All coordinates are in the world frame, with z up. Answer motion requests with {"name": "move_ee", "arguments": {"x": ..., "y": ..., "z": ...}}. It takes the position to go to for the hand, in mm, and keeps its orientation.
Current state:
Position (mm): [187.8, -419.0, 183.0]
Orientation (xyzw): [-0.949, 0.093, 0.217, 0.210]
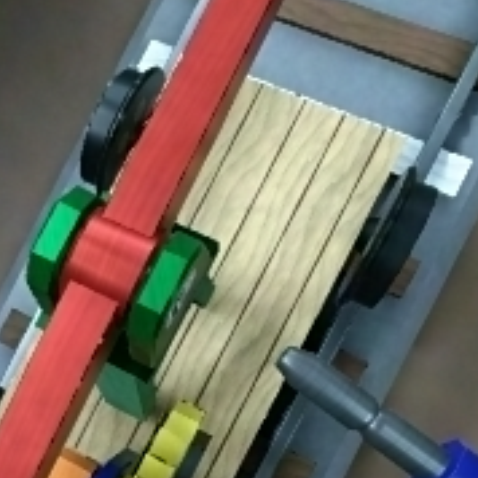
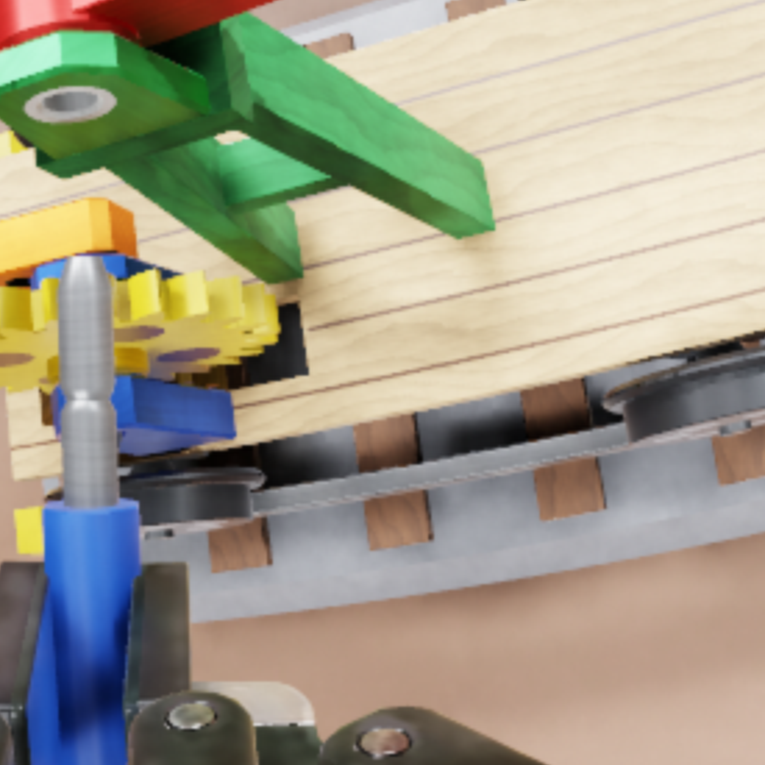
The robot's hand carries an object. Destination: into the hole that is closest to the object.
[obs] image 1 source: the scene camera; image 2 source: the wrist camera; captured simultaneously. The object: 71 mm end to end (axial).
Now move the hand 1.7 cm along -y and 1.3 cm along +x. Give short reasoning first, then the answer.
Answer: Now at [187.8, -419.0, 183.0]
Move by [13.0, -17.0, 0.0]
x: 187.8 + 13.0 = 200.8
y: -419.0 - 17.0 = -436.0
z: 183.0 + 0.0 = 183.0
Answer: {"name": "move_ee", "arguments": {"x": 200.8, "y": -436.0, "z": 183.0}}
